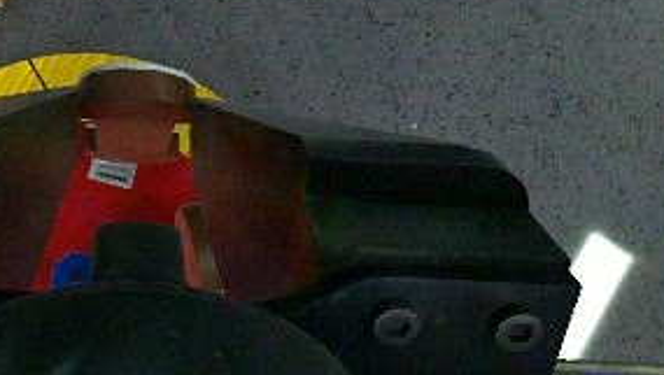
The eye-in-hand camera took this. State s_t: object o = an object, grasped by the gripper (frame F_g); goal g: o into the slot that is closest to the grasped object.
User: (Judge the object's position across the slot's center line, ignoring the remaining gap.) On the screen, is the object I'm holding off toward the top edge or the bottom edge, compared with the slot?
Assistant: top
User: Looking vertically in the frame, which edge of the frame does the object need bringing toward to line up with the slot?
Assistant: The bottom edge
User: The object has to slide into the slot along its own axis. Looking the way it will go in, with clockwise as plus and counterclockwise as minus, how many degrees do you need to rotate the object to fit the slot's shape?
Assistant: +12°
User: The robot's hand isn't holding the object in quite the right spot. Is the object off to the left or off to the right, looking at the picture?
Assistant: It's off to the right.
